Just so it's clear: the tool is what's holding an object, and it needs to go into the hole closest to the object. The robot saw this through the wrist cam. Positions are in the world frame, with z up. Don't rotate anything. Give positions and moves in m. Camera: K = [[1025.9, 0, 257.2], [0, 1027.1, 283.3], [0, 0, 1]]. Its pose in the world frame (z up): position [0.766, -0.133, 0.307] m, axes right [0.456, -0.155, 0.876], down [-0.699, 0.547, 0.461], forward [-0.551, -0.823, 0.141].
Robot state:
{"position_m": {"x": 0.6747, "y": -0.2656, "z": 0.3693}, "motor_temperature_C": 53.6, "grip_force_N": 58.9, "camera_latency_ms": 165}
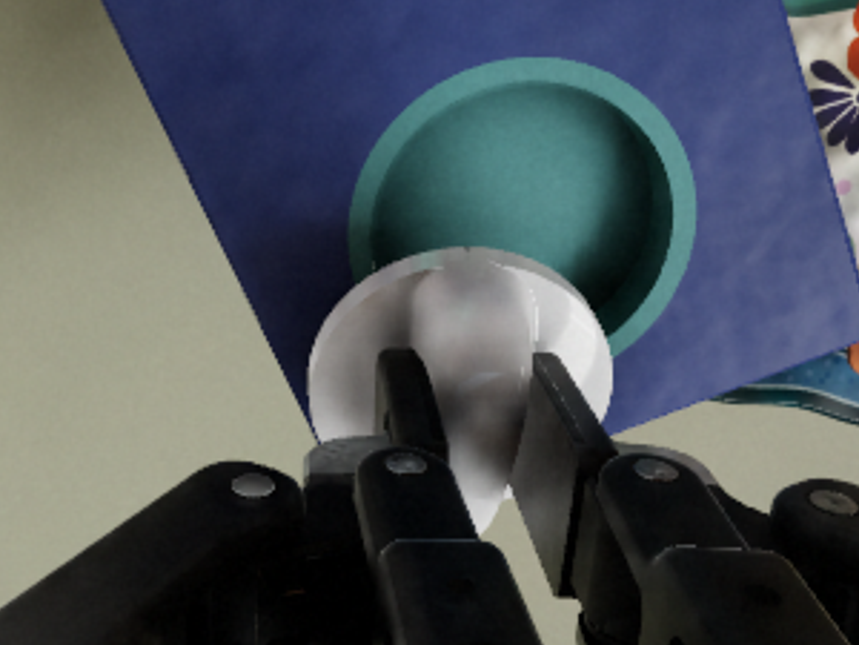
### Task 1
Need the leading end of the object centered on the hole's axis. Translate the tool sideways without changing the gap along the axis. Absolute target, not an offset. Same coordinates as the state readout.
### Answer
{"x": 0.6994, "y": -0.2727, "z": 0.3681}
